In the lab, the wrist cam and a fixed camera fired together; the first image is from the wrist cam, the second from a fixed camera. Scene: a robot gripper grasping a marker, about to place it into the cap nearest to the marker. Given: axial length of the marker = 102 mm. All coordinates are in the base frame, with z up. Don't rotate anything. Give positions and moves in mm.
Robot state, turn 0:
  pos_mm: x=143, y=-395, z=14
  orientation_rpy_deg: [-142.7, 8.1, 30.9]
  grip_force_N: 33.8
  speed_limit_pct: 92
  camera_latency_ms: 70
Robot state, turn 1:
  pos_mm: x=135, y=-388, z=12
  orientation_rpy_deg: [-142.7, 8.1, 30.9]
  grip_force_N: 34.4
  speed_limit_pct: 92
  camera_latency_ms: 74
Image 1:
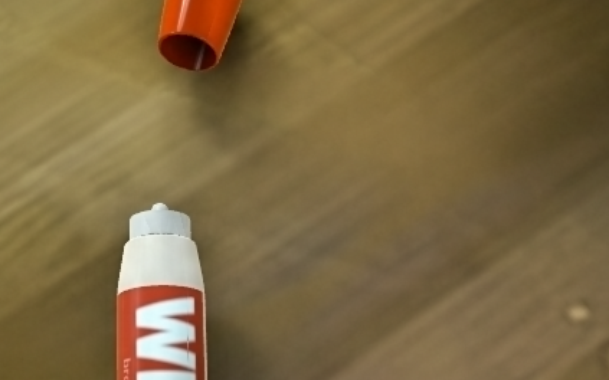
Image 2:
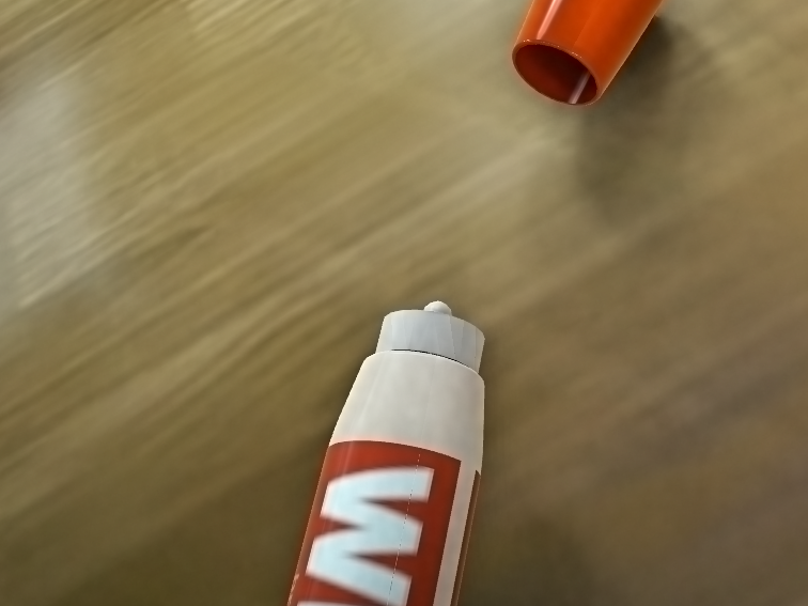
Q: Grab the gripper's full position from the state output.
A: x=135, y=-388, z=12

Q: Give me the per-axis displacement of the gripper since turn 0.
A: x=-8, y=7, z=-2
